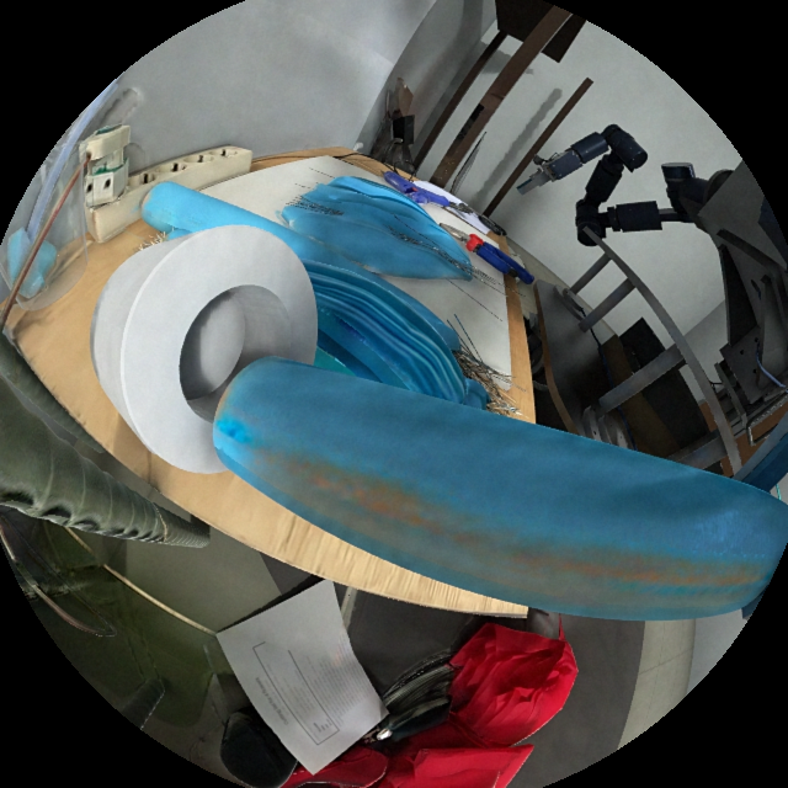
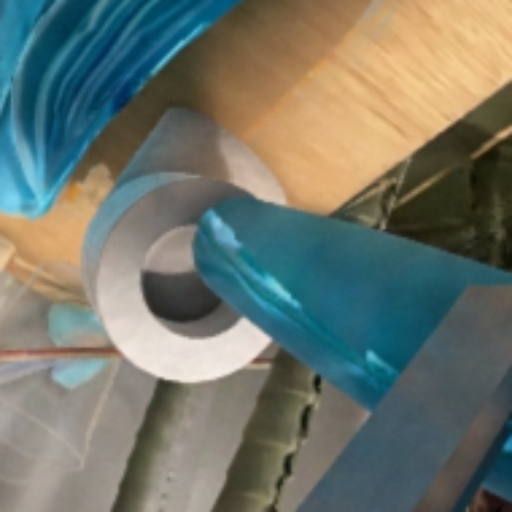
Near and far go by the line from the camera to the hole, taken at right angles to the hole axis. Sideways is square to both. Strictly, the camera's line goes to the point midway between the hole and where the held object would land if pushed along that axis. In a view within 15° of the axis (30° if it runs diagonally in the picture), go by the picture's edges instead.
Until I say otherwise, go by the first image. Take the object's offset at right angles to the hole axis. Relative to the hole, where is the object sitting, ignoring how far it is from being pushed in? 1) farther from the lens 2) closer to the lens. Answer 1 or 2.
1
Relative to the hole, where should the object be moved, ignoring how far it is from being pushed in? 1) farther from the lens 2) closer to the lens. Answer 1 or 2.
2
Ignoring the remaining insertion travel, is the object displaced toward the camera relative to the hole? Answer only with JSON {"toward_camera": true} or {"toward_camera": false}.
{"toward_camera": false}
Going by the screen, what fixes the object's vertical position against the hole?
Bring it higher
